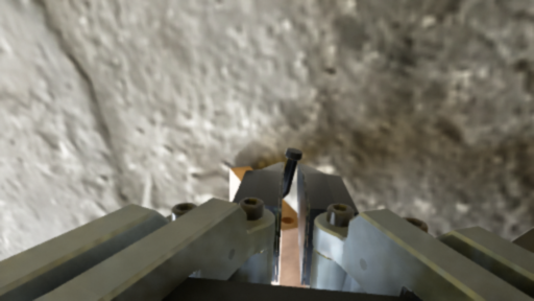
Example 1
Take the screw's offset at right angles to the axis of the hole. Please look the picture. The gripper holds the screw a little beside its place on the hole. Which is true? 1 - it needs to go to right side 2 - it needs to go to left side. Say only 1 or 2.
1
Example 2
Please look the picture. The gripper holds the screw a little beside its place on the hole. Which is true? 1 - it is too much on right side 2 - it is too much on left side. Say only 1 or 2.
2
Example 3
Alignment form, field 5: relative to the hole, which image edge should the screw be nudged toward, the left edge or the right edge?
Right edge
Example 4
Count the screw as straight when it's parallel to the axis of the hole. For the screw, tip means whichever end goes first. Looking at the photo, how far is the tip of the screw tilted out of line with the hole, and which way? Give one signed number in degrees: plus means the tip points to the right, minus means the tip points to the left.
-11°
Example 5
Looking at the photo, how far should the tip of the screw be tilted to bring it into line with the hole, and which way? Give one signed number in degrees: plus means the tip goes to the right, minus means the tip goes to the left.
11°
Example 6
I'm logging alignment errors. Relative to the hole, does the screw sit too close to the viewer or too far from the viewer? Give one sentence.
It sits too far from the viewer.
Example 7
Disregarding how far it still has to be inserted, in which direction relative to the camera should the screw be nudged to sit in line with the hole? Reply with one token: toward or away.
toward
